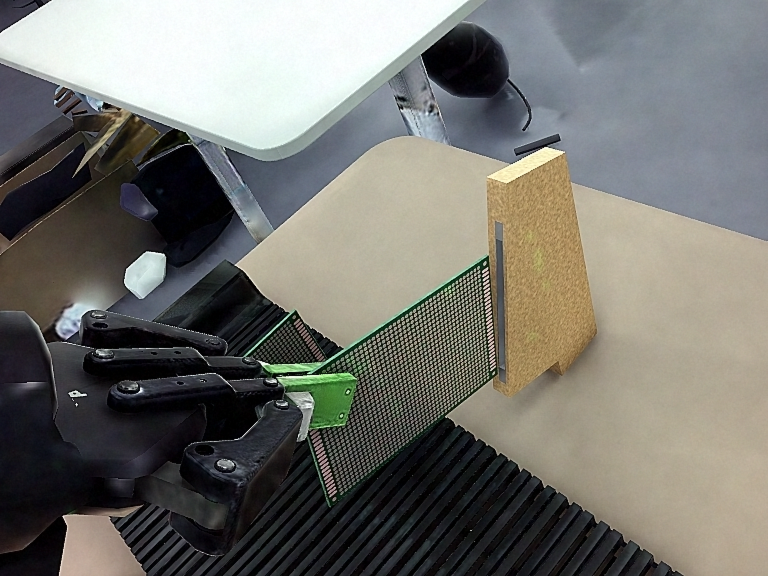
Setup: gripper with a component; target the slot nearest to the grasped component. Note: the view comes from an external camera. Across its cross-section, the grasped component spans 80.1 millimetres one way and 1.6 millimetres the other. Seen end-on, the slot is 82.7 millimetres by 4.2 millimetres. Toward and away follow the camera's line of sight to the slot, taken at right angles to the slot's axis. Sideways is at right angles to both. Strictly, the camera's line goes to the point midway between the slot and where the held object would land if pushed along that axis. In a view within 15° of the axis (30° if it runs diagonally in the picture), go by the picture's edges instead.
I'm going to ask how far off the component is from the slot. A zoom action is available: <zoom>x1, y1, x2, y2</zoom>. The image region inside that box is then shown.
<zoom>250, 200, 560, 510</zoom>
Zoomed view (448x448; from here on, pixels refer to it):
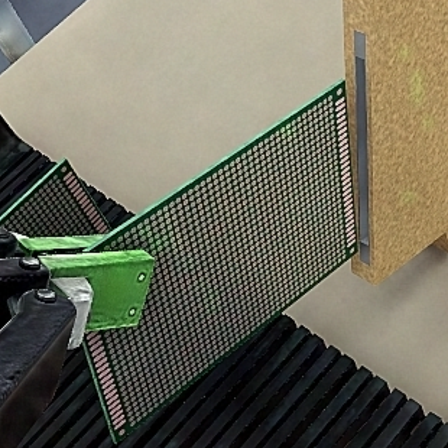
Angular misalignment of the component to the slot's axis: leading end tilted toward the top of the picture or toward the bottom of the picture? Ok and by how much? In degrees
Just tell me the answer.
2° up
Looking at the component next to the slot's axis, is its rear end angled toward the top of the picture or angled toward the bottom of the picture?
Down
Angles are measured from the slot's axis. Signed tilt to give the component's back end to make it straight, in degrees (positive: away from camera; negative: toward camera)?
-3°
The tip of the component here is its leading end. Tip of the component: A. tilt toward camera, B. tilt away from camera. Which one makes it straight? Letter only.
B
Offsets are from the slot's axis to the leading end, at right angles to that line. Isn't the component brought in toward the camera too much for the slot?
No
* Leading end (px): (350, 170)
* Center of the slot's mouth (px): (362, 156)
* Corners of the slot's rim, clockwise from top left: (355, 55), (364, 59), (368, 245), (360, 241)
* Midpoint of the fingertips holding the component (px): (127, 278)
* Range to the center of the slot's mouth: 36.9 cm
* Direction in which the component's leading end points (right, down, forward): [0.75, -0.47, 0.47]
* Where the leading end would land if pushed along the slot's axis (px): (360, 163)
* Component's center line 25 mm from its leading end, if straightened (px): (303, 202)
